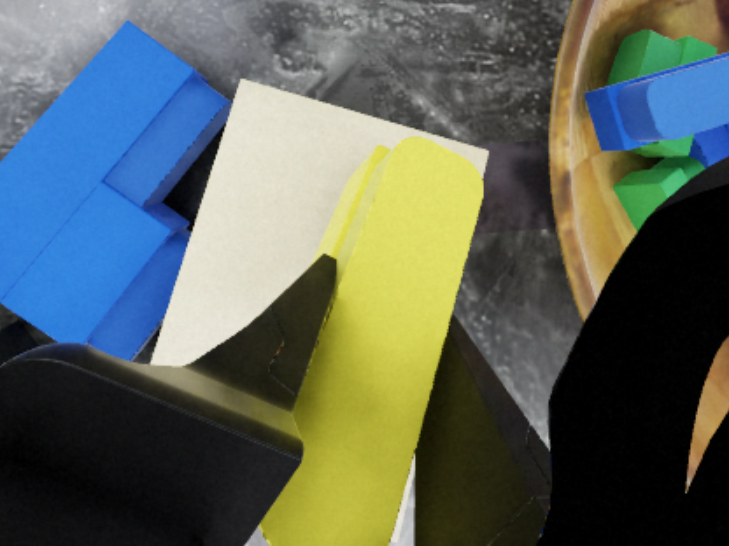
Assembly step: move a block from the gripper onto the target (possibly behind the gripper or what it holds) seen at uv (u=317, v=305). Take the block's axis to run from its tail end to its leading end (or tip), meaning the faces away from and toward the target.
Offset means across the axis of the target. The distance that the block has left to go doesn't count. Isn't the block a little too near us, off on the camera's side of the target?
Yes

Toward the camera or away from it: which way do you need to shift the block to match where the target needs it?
Away

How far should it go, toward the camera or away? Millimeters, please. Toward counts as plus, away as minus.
-3 mm

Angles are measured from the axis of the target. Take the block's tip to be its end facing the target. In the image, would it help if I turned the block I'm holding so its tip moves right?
Yes

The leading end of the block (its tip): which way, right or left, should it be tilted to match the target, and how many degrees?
Right, 11°

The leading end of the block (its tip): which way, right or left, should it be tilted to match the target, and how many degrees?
Right, 11°

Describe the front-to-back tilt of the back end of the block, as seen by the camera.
Leaning toward the camera

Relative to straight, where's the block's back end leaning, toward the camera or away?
It's leaning toward the camera.

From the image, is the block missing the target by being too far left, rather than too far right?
No

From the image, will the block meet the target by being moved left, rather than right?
Yes

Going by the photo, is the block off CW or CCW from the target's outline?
It's off 10° CW.

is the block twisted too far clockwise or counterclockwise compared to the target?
clockwise
